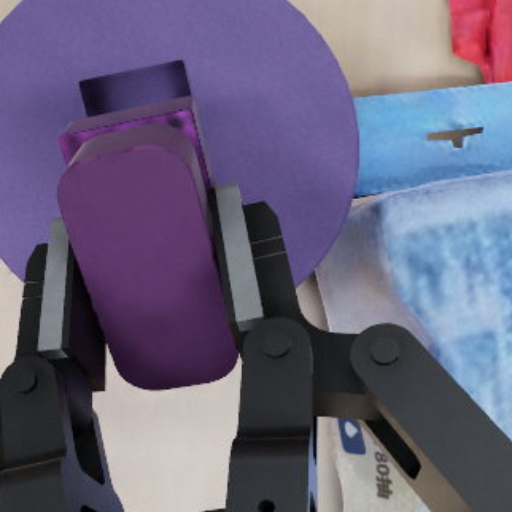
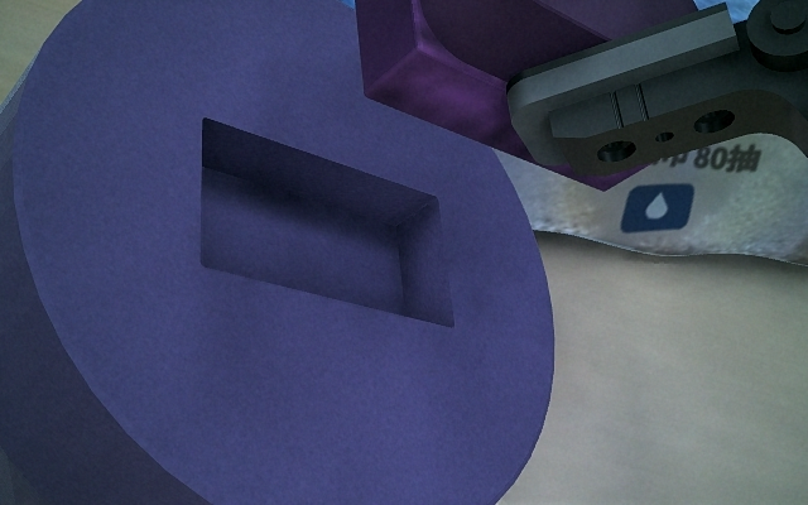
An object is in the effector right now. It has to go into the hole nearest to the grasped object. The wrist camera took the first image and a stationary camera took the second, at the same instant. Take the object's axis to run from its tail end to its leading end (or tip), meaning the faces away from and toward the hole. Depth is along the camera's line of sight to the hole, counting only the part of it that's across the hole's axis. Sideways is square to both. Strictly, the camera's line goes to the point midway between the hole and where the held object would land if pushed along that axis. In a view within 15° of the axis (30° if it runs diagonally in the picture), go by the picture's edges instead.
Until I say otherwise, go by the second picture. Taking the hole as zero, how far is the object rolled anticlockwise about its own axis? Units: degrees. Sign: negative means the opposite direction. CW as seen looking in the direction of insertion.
+1
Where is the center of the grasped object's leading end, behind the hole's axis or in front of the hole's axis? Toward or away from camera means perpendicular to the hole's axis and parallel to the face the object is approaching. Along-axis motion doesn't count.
Behind
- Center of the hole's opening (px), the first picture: [153, 165]
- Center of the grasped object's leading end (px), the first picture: [161, 221]
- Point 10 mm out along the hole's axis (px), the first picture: [150, 174]
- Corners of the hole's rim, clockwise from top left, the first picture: [78, 81], [183, 58], [225, 242], [126, 259]
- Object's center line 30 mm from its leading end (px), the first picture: [152, 278]
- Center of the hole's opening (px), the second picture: [334, 227]
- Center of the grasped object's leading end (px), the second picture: [483, 82]
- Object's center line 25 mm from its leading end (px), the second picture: [580, 8]
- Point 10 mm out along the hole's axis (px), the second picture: [361, 207]
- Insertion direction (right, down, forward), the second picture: [-0.63, 0.41, 0.66]
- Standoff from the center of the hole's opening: 51.2 mm
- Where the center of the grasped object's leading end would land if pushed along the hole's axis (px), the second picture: [331, 200]
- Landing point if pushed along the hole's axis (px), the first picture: [172, 159]
